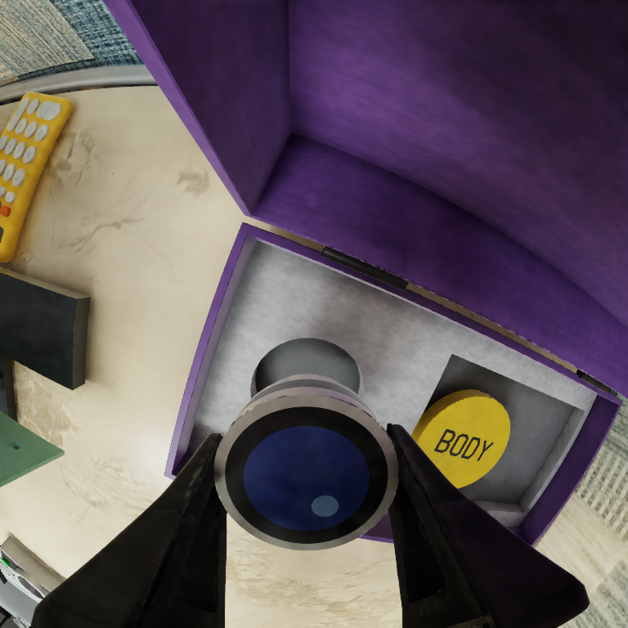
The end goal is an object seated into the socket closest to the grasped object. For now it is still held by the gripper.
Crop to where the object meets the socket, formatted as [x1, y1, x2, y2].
[120, 280, 450, 610]
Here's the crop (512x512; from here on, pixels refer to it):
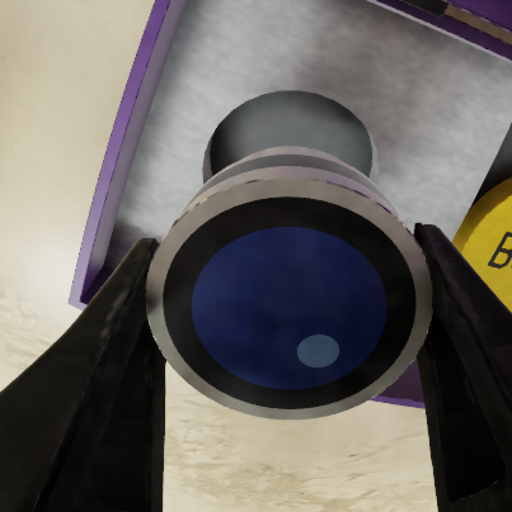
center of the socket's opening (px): (291, 177)
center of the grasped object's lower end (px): (290, 233)
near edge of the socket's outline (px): (290, 89)
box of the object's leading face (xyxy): [201, 146, 379, 309]
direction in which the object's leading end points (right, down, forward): [-0.01, 0.02, 1.00]
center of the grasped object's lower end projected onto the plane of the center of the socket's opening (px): (290, 191)
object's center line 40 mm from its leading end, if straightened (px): (291, 325)
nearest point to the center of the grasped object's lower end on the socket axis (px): (291, 216)
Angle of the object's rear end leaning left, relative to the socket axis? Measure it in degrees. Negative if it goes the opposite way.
0
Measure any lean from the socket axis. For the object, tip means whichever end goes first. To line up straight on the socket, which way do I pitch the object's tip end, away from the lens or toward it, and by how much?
Toward the lens, 9°
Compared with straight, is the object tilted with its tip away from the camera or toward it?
It's tilted with its tip away from the camera.
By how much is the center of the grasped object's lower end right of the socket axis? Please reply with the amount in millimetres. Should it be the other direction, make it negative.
-0.2
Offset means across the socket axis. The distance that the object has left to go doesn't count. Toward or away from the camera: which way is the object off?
Away from the camera
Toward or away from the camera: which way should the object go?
Toward the camera
